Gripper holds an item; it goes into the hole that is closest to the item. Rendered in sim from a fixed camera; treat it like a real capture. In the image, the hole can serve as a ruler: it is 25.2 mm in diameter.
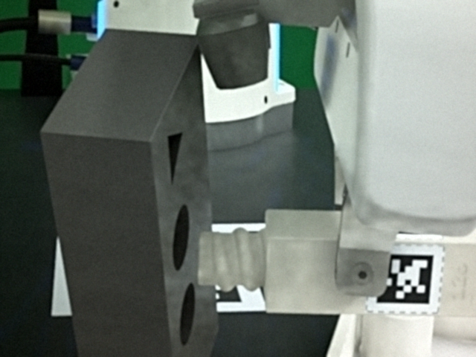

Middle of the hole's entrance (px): (181, 237)
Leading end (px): (199, 258)
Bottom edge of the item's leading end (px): (198, 284)
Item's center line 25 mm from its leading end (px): (265, 259)
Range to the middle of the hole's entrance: 40.5 cm
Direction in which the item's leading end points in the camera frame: [-1.00, -0.03, -0.02]
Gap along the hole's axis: 6.9 mm
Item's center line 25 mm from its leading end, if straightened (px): (264, 265)
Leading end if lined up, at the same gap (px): (199, 239)

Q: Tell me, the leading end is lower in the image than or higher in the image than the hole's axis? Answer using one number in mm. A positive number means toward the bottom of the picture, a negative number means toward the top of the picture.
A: 7.0

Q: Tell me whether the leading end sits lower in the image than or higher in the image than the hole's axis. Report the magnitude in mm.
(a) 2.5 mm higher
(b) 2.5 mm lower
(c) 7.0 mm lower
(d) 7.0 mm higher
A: c

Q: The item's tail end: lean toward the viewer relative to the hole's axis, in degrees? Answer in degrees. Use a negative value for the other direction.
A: -11

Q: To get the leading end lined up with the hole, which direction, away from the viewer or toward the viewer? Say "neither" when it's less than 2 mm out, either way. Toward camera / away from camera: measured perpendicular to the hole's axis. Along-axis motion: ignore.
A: Toward

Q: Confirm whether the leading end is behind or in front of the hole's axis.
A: Behind
